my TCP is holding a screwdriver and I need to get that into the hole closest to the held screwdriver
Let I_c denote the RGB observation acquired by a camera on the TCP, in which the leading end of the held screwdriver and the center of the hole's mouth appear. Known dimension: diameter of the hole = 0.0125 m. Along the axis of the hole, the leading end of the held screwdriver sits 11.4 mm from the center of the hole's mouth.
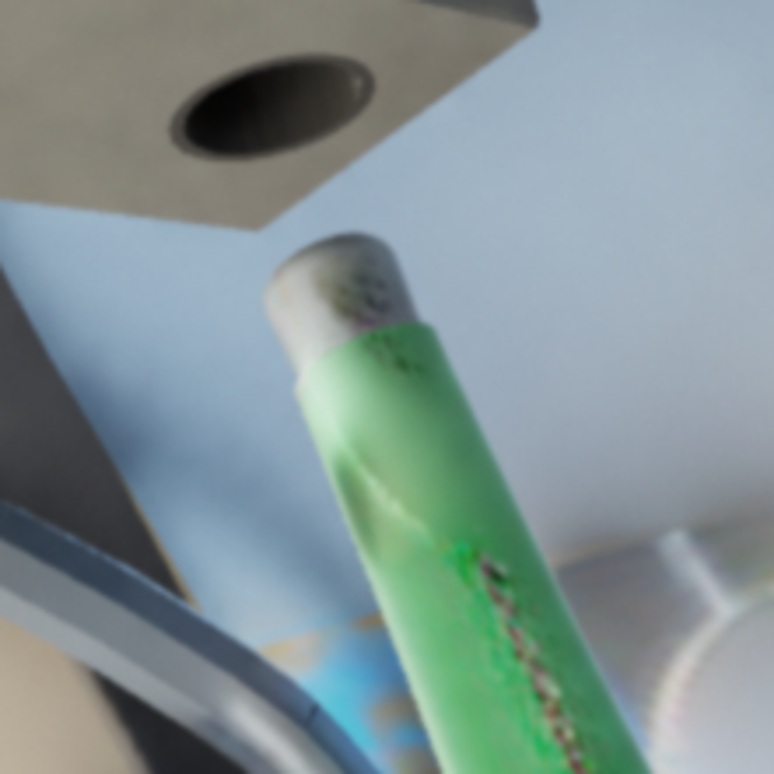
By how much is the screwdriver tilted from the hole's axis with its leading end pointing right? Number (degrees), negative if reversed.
-8.2
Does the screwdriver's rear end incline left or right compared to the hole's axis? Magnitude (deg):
8.2 degrees right
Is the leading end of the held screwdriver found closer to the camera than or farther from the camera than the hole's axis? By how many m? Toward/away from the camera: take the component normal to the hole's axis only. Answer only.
0.0001 m farther
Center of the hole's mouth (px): [272, 109]
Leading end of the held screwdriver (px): [321, 260]
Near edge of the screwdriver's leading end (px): [313, 233]
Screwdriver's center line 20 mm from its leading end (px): [435, 519]
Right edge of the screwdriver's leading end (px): [385, 232]
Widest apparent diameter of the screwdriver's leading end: 139 px
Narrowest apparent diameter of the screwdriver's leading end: 54 px
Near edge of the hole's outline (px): [261, 69]
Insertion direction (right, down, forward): [-0.25, -0.95, 0.17]
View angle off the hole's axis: 64.7 degrees
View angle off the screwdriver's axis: 67.7 degrees
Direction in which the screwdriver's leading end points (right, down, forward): [-0.39, -0.90, 0.18]
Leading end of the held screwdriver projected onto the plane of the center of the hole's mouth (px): [280, 108]
